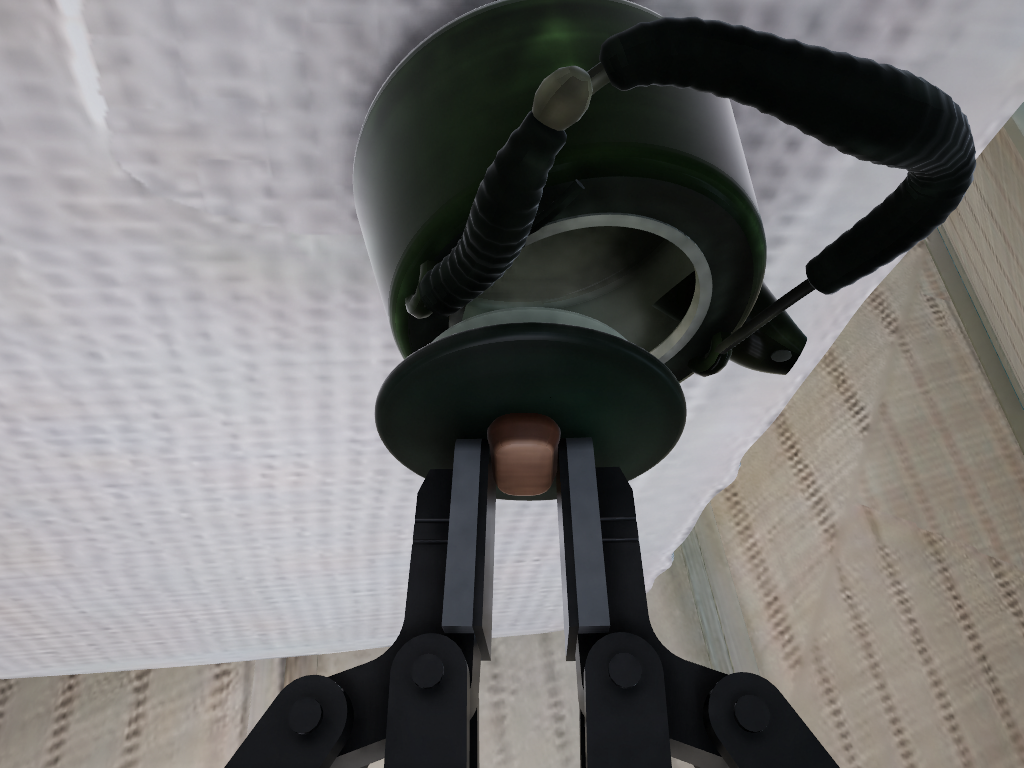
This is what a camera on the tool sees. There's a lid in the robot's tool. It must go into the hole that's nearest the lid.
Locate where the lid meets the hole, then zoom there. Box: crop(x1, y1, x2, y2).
crop(150, 50, 730, 630)
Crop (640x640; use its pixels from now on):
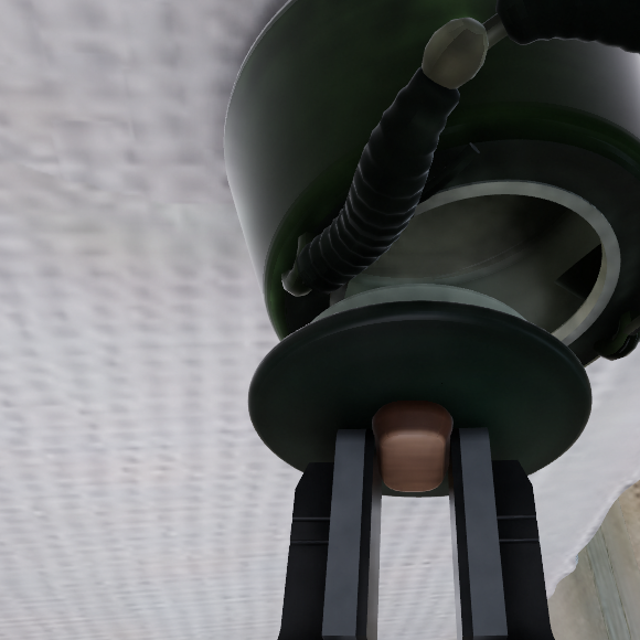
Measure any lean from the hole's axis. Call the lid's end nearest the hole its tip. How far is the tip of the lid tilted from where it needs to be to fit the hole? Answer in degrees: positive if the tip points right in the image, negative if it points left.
+8.6°
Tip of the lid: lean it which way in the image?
Left
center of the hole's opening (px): [476, 299]
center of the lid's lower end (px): [418, 363]
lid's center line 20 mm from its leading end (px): [419, 455]
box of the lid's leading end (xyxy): [295, 279, 542, 428]
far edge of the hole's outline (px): [489, 375]
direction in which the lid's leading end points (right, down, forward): [0.01, -0.81, 0.59]
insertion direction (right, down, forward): [-0.14, -0.79, 0.60]
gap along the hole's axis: 14.1 mm
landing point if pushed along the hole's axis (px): [407, 309]
